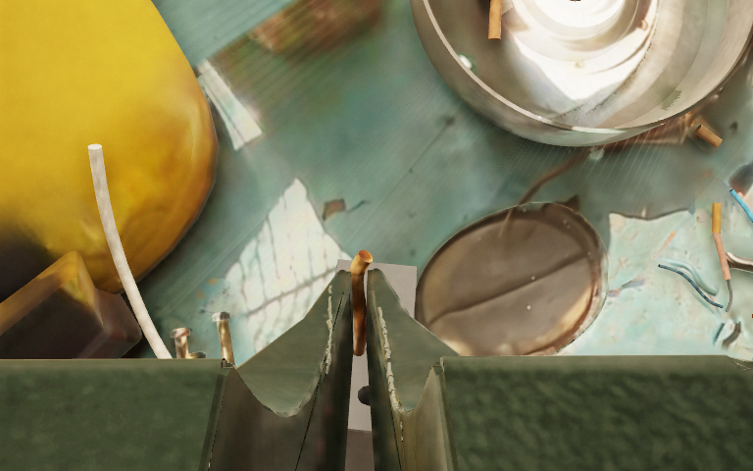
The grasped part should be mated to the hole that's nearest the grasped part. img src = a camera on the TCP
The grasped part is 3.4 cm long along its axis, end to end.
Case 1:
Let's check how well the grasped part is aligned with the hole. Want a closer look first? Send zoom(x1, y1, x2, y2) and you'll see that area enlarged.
zoom(240, 231, 480, 471)
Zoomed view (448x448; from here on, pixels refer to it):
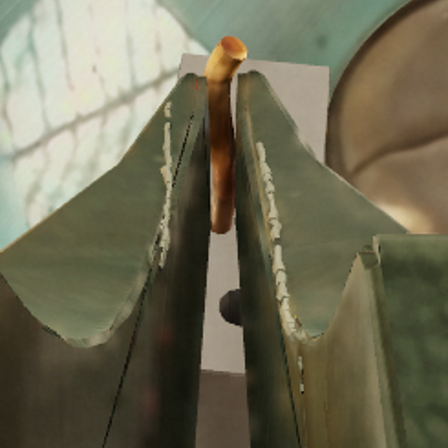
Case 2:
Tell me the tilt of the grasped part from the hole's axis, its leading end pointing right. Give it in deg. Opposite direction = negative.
+1
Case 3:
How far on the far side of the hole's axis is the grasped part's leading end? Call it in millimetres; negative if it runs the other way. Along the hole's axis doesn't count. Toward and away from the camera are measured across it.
-3
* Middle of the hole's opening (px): (243,307)
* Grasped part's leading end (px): (220,225)
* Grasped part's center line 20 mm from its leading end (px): (220,123)
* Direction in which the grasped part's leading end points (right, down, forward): [-0.02, 0.76, 0.64]
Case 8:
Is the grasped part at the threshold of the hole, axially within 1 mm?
No
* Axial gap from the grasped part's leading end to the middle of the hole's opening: 23 mm
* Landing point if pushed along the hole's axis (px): (216,322)
